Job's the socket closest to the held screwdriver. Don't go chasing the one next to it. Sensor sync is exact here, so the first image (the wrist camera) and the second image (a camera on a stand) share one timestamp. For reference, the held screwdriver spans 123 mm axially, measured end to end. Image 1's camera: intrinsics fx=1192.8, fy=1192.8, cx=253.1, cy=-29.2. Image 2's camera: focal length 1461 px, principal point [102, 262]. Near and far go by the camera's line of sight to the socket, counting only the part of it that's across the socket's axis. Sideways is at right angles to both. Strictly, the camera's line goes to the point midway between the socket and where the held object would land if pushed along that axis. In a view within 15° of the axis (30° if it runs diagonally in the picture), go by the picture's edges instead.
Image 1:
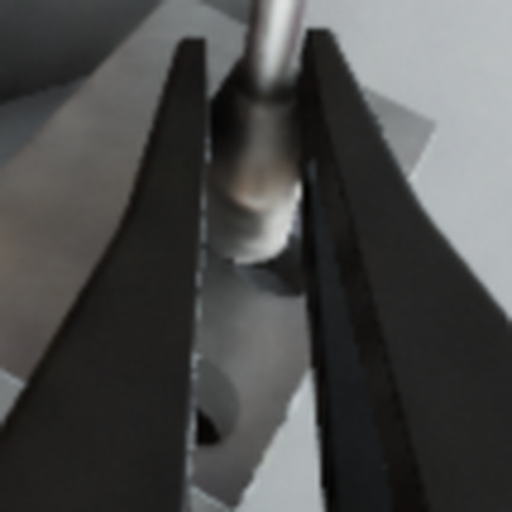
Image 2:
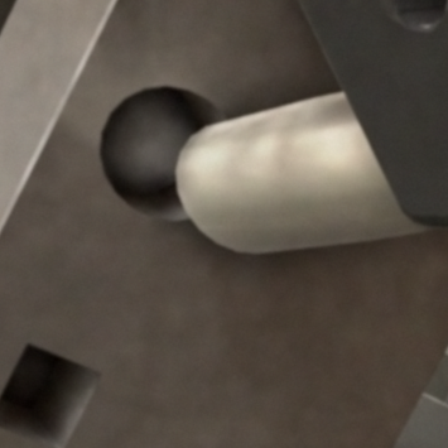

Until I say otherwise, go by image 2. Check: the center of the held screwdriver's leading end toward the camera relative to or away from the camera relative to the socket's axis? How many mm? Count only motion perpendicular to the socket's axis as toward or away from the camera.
away, 7 mm
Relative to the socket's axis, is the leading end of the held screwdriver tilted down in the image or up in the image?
down
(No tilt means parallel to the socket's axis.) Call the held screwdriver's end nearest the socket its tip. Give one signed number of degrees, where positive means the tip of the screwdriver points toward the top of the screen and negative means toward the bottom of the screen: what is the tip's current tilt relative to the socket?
-21
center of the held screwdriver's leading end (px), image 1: [239, 221]
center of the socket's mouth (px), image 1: [272, 257]
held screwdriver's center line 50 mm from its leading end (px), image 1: [269, 66]
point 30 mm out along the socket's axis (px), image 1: [326, 120]
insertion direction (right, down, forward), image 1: [-0.23, 0.76, 0.60]
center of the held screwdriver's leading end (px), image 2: [237, 189]
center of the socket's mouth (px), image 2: [170, 154]
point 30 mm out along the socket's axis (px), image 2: [308, 236]
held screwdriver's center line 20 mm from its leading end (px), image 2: [362, 165]
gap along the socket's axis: 4 mm
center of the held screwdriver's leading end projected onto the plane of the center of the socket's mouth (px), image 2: [222, 180]
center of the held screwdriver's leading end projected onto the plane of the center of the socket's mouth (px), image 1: [234, 236]
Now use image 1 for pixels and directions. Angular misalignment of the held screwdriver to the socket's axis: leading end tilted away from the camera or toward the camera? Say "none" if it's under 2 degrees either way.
away
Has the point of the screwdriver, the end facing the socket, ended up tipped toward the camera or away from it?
Away from it
